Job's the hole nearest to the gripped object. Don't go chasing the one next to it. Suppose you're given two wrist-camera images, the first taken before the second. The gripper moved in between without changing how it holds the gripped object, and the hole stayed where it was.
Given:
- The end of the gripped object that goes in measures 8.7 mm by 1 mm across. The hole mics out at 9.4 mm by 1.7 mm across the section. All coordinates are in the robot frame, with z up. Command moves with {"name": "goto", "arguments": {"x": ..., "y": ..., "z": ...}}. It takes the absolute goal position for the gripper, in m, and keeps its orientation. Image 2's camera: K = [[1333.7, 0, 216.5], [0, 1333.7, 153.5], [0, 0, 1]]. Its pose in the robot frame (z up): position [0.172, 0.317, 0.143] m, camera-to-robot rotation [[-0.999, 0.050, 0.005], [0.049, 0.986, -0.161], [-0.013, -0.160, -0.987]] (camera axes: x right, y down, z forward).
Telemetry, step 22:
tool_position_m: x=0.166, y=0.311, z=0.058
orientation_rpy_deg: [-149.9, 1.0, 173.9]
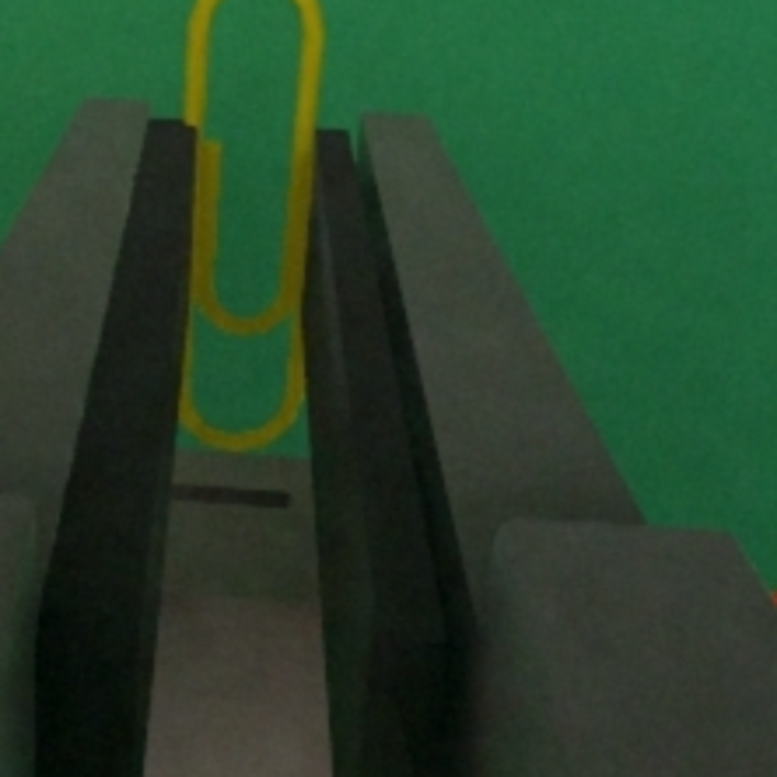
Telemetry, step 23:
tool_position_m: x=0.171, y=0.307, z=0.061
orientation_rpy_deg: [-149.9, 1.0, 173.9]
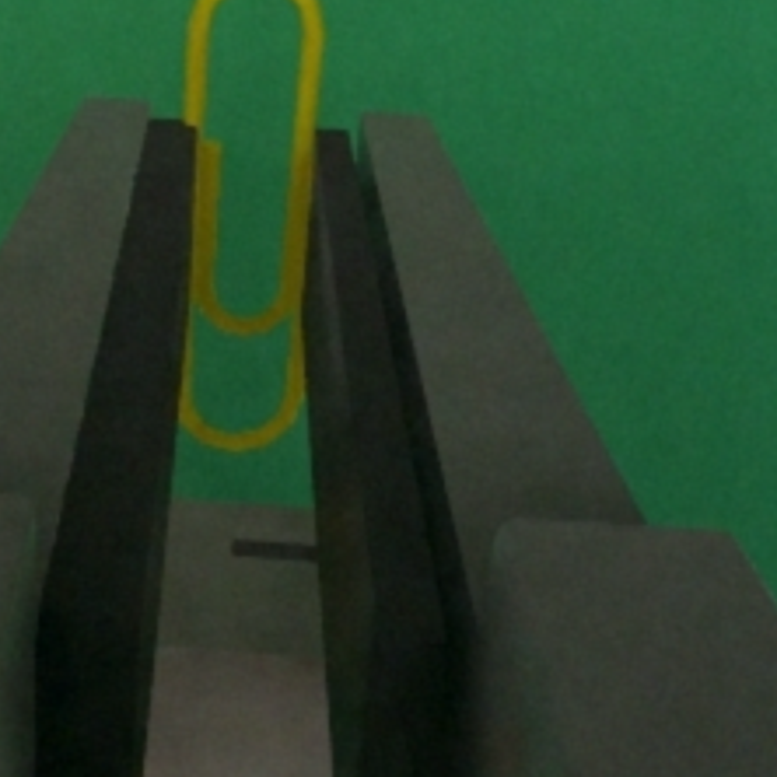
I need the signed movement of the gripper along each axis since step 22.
x=0.005, y=-0.004, z=0.003
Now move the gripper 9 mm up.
{"name": "goto", "arguments": {"x": 0.171, "y": 0.307, "z": 0.070}}
